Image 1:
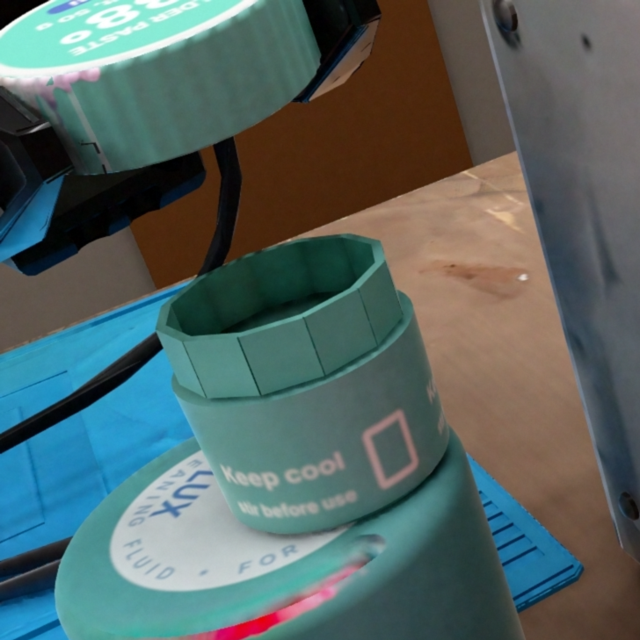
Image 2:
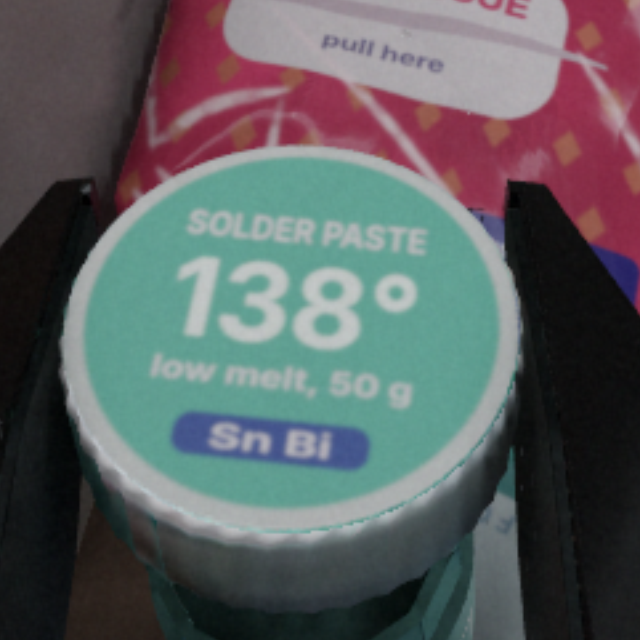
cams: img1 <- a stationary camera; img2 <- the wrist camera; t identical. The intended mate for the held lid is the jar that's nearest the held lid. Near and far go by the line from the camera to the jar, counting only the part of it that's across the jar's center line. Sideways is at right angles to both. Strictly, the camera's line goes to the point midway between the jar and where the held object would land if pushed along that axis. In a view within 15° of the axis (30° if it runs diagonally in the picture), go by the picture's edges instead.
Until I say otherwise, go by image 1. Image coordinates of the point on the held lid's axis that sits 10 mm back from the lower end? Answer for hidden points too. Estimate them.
(141, 23)

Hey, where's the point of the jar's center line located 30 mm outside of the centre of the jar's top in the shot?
(189, 69)

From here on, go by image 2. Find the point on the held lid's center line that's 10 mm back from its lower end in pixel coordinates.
(293, 330)

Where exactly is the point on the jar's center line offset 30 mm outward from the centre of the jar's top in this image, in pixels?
(257, 379)

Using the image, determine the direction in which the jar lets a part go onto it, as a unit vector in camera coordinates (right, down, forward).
[0.09, 0.65, 0.75]

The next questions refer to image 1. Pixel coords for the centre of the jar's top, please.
(271, 283)

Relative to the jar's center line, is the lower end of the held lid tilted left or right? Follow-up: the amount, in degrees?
Right, 2°

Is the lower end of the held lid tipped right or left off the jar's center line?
Right

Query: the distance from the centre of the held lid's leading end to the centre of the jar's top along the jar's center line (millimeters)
27 mm

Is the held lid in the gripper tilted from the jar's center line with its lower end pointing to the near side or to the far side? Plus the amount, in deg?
Far side, 9°

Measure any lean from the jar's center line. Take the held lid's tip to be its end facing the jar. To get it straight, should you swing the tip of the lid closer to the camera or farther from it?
closer

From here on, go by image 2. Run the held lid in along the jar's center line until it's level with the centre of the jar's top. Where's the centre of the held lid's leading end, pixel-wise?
(329, 514)

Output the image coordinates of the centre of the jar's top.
(299, 510)

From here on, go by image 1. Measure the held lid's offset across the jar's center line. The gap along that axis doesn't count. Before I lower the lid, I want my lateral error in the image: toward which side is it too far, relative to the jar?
The left.

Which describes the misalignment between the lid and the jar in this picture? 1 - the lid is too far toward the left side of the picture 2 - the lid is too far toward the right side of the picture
1

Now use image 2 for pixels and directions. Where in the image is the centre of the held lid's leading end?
(296, 398)

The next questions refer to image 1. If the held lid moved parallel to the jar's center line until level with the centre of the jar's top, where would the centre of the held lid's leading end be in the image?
(250, 292)

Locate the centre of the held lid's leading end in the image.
(175, 100)

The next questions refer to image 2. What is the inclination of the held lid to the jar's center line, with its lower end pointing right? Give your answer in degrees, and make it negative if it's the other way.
-7

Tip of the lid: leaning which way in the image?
Left
